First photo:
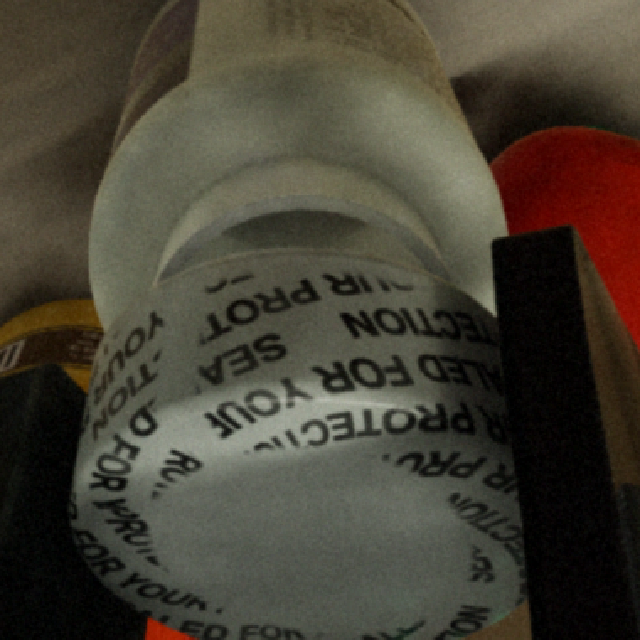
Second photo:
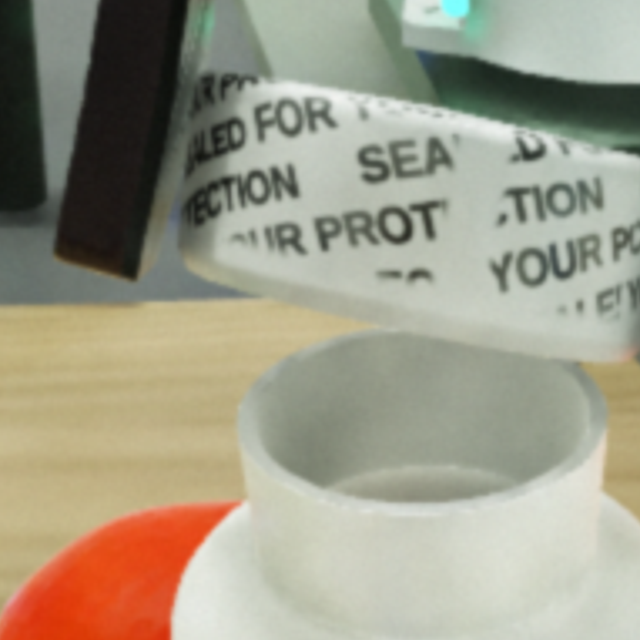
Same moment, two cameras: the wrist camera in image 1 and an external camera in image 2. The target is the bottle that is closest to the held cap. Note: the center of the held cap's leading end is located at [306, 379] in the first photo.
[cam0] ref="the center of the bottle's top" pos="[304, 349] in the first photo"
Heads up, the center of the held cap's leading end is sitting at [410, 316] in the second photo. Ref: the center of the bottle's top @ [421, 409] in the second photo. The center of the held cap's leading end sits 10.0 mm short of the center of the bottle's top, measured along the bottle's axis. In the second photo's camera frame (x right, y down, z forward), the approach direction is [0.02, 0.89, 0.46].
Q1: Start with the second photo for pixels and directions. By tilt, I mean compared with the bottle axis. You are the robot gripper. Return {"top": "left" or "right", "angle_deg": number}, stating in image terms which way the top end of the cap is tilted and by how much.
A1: {"top": "right", "angle_deg": 12.3}
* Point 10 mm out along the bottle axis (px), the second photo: [419, 305]
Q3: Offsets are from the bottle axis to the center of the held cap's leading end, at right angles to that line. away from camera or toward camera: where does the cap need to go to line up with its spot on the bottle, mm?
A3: away from camera, 1.8 mm
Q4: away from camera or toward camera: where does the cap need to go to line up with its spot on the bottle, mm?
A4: away from camera, 1.8 mm
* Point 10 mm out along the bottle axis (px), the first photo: [307, 399]
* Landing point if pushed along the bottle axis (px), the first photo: [303, 330]
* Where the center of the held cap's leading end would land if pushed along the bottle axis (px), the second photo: [412, 421]
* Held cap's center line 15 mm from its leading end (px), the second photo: [444, 136]
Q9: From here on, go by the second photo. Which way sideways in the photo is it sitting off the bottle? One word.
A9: left
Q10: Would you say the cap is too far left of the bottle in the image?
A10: Yes
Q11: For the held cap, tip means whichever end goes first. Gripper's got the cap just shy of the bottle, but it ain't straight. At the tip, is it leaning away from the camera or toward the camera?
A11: Toward
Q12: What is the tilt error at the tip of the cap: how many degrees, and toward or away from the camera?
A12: 23.1° toward the camera
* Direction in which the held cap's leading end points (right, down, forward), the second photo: [-0.19, 0.98, 0.07]
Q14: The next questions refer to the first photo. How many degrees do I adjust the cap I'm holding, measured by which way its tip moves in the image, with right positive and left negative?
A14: -3.2°
